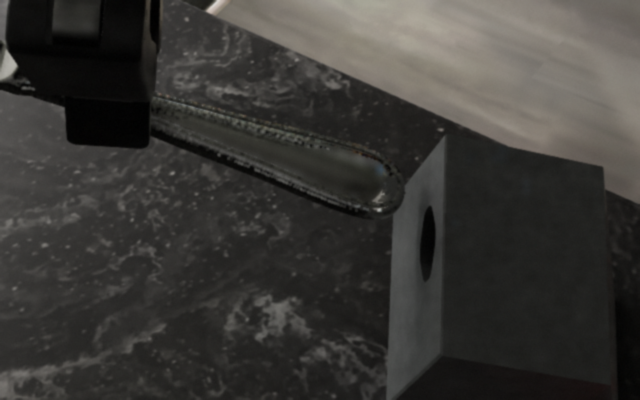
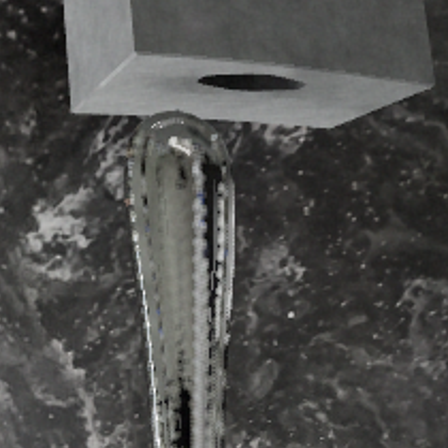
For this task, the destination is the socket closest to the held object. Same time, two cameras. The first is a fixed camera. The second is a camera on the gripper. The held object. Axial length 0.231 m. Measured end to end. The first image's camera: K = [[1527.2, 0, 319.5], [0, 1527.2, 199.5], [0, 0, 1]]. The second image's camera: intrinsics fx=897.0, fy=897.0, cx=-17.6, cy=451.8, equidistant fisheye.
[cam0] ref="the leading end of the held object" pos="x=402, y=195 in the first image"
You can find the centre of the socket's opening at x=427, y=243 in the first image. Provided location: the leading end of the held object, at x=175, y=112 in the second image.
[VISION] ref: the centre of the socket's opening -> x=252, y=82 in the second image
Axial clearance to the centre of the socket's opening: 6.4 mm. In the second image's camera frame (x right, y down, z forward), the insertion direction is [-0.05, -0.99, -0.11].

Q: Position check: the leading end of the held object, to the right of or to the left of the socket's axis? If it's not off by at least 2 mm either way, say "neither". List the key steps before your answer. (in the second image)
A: Leading end at x=175, y=112, socket at x=252, y=82
Gap along the axis ≈ 6.4 mm
Pushed straight in, it lands at x=172, y=82
Its miss has a component of 79.7 px to the left
Scale that way ≈ 5.0 px/mm
Offset = 79.7 / 5.0 = 15.9 mm
Answer: Left
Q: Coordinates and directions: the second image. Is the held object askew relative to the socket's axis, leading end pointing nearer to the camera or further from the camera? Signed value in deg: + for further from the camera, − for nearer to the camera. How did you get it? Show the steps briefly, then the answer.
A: If it were straight, the held object would be seen about 76° from end-on
It's seen about 68° from end-on
Its back end leans 76 - 68 = 8° nearer to the camera, so its leading end points further from the camera
Answer: +8
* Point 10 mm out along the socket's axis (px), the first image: x=393, y=237
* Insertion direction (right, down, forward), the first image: [0.95, 0.19, 0.24]
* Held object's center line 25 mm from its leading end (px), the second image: x=182, y=234
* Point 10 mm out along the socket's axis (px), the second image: x=257, y=130
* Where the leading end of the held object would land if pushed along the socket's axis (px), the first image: x=423, y=199
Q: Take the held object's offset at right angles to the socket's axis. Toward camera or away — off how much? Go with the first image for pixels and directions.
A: 11.0 mm away from the camera.
